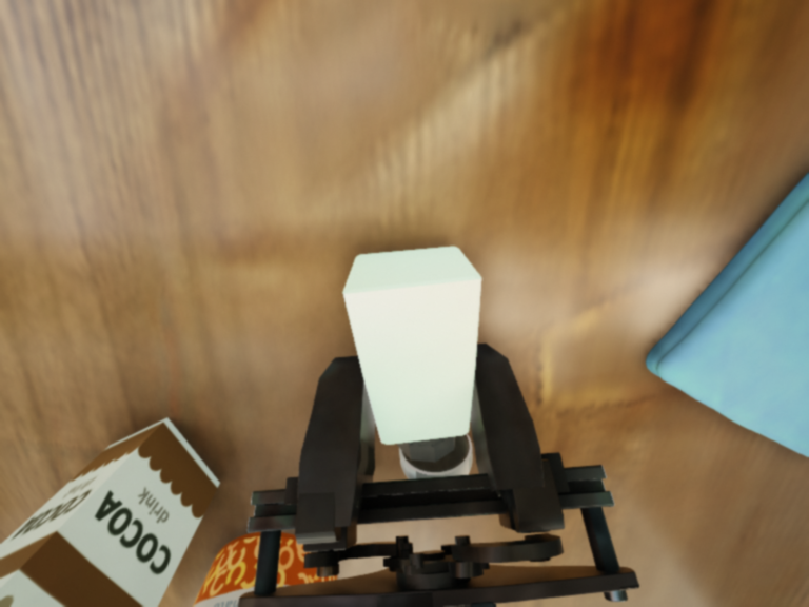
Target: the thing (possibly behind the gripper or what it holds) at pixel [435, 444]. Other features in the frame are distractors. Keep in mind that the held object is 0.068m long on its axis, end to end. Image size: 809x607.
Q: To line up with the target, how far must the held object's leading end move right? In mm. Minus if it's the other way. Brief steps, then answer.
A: Leading end at [426, 438], target at [435, 444]
Gap along the axis ≈ 3.4 mm
Pushed straight in, it lands at [427, 445]
Its miss has a component of 7.8 px left
Scale that way ≈ 2.65 px/mm
Offset = 7.8 / 2.65 = 2.9 mm
Answer: 2.9
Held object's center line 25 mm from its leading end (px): [422, 383]
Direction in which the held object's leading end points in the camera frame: [0.09, 0.91, 0.40]
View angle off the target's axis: 45°
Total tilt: 0°
